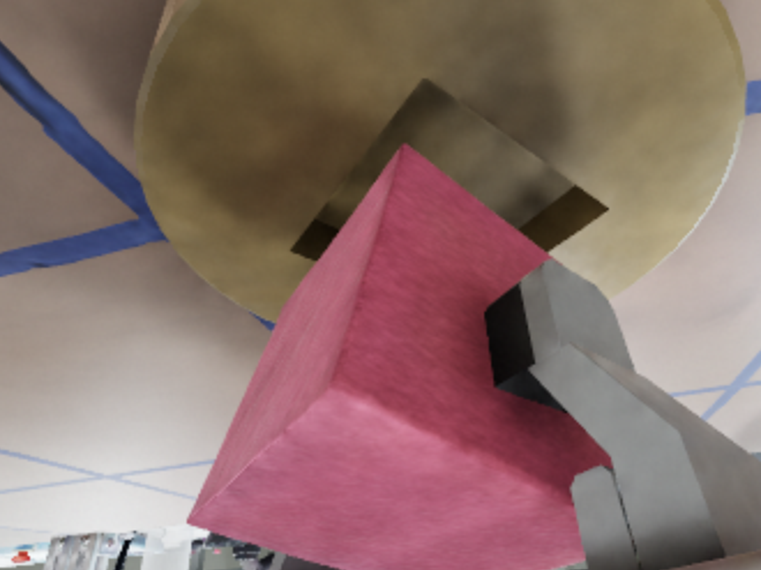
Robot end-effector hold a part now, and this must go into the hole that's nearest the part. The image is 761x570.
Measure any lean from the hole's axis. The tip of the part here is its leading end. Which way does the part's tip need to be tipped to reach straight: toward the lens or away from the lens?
Toward the lens, by 15°.
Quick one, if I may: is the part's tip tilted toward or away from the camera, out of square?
Away
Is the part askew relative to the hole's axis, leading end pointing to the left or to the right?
Right
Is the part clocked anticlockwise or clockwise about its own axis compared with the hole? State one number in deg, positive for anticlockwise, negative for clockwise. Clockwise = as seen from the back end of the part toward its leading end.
1
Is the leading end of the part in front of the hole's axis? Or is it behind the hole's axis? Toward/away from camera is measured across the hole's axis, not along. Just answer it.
Behind
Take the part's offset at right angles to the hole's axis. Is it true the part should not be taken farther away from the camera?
Yes
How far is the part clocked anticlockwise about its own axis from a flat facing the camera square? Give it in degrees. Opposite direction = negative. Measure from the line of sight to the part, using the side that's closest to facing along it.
-32
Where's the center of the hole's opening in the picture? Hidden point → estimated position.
(446, 230)
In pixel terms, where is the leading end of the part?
(434, 300)
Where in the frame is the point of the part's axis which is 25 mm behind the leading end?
(424, 379)
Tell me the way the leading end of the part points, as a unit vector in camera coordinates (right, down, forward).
[0.08, -0.74, 0.67]
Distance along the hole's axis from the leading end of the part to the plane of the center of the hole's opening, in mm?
19 mm
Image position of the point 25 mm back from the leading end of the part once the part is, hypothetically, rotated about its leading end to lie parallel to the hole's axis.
(442, 392)
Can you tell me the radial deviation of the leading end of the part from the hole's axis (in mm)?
6 mm
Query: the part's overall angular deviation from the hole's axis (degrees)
17°
